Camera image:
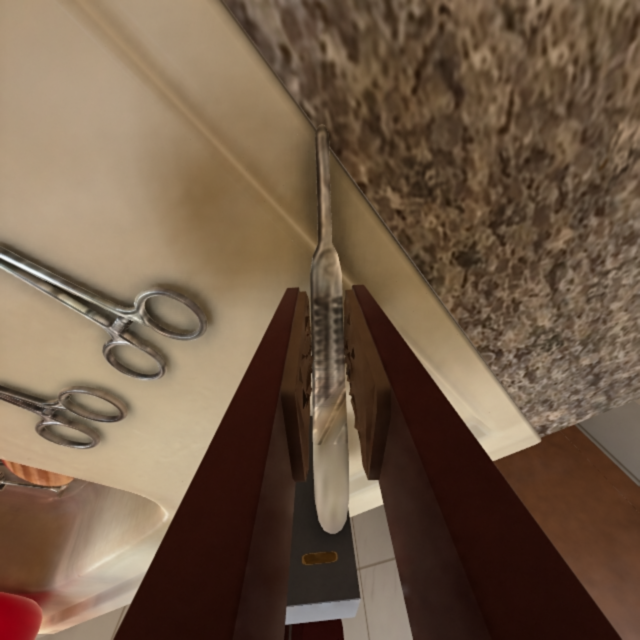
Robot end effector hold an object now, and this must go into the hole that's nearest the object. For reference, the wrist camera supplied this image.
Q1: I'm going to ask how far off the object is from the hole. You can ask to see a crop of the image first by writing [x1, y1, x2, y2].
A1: [250, 440, 410, 600]
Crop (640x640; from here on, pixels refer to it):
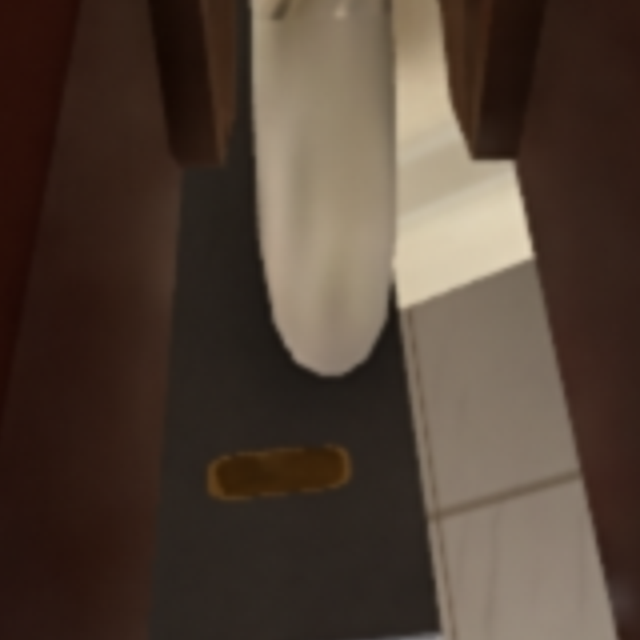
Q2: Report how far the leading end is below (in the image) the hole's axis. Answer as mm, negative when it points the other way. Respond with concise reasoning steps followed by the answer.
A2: Leading end at (331, 368), hole at (279, 471)
Gap along the axis ≈ 19.0 mm
Pushed straight in, it lands at (334, 426)
Its miss has a component of 44.8 px toward the top of the picture
Scale that way ≈ 13.15 px/mm
Offset = 44.8 / 13.15 = 3.4 mm
Final answer: -3.4
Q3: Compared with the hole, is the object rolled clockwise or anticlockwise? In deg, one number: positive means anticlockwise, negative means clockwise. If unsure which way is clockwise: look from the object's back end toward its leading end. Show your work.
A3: Across its leading end, its midline runs from (303, 370) to (359, 367)
Matched to the hole, that would run from (303, 370) to (359, 366)
So it's rolled about 1° clockwise
Final answer: -1
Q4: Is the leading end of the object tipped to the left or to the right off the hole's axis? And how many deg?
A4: 1° left
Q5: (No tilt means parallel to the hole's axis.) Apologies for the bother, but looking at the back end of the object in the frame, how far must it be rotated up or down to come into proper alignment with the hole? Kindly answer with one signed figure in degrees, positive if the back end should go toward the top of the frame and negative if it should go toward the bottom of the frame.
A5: -21°
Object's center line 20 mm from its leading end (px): (327, 198)
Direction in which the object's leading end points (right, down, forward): [0.03, 0.97, 0.22]
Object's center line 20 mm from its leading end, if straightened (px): (328, 290)
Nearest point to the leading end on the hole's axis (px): (269, 417)
